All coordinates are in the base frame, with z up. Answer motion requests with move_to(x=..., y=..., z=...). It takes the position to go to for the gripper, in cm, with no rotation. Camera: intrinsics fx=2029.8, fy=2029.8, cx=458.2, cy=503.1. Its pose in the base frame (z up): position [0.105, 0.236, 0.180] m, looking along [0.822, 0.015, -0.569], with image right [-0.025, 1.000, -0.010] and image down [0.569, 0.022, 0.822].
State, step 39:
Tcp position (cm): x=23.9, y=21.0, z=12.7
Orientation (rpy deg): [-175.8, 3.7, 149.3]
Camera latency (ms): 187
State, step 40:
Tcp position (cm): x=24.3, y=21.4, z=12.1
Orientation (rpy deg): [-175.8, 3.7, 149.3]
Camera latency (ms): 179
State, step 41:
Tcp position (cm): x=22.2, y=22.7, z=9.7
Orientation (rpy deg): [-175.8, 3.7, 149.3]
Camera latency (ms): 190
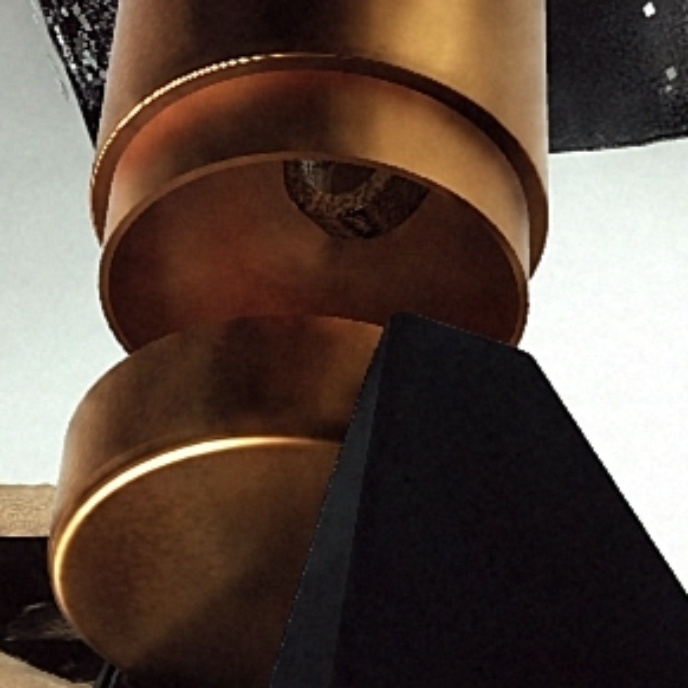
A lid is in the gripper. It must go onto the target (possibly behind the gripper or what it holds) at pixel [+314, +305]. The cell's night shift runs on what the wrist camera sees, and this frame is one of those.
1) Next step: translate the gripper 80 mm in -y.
move_to(x=22.2, y=14.7, z=9.7)

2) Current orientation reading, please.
[-175.8, 3.7, 149.3]
